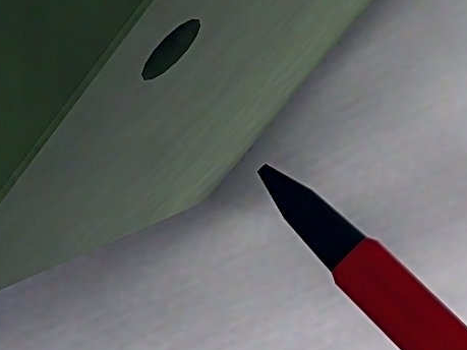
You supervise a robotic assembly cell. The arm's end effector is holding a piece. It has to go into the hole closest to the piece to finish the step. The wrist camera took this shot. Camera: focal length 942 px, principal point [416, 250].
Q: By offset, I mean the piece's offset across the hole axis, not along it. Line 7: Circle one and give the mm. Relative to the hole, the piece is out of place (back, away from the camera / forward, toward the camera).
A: Forward, toward the camera, 4 mm

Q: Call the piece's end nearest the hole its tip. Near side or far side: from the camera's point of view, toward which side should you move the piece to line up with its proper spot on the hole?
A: Far side

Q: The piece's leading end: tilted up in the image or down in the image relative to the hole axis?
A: up

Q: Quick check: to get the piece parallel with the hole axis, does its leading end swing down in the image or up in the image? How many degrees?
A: down, 1.9°

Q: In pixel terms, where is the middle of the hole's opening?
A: [171, 49]

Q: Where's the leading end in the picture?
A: [261, 168]

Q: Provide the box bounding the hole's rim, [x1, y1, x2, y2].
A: [142, 19, 200, 79]

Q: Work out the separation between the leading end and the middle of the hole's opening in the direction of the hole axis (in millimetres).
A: 16 mm

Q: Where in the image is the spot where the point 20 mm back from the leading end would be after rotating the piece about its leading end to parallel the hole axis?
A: [411, 307]

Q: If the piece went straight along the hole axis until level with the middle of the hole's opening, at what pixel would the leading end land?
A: [143, 58]
